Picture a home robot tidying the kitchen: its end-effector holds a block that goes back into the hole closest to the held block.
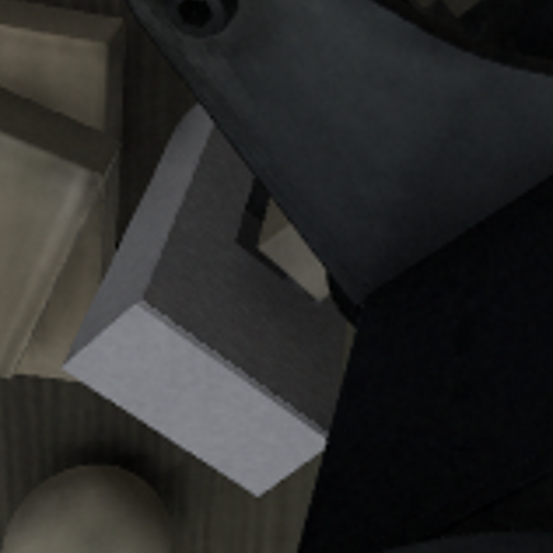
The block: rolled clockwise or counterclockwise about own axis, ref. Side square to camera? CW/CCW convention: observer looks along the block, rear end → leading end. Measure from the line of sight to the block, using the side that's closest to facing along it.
Counterclockwise

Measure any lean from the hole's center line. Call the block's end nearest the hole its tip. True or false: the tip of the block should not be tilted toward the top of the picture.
True

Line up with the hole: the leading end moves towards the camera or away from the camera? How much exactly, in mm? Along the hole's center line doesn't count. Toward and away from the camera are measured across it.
Away, 15 mm

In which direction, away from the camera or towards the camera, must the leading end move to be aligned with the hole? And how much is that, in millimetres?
Away, 15 mm

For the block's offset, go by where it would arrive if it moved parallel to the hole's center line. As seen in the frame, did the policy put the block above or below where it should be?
Below

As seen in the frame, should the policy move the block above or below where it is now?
Above
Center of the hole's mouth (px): [290, 222]
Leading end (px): [298, 225]
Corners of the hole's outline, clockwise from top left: [263, 145], [335, 206], [320, 308], [234, 242]
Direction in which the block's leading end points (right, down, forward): [-0.79, 0.54, 0.31]
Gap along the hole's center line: 9 mm
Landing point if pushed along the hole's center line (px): [264, 253]
